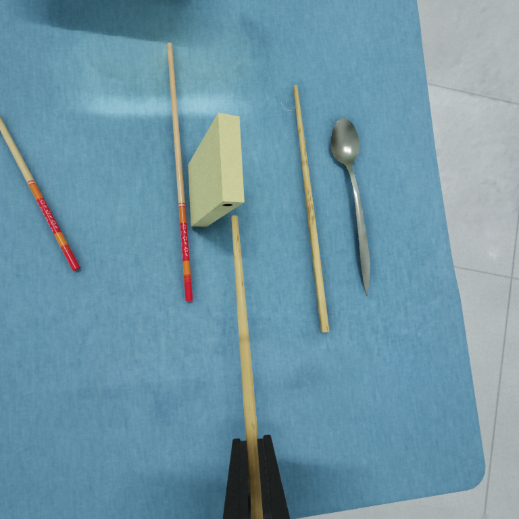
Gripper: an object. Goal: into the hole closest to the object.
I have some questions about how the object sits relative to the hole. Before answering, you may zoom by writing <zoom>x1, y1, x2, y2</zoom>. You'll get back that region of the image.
<zoom>180, 180, 280, 280</zoom>
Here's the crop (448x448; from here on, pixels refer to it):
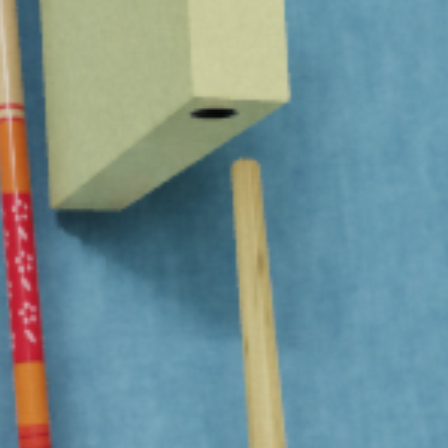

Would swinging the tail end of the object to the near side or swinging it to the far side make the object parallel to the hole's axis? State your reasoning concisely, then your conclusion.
If it were straight, the object would be seen about 79° from end-on
It's seen about 68° from end-on
Its tail end leans 79 - 68 = 11° to the near side, so its leading end points to the far side
Final answer: far side
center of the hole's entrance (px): [214, 113]
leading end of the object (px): [245, 162]
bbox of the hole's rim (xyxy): [193, 108, 234, 118]
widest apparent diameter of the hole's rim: 42 px
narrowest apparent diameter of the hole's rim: 10 px
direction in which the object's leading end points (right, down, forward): [-0.09, -0.97, 0.23]
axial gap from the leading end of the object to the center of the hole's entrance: 7.1 mm
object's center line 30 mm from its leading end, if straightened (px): [256, 374]
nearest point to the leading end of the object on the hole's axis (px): [216, 163]
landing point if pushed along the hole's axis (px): [242, 112]
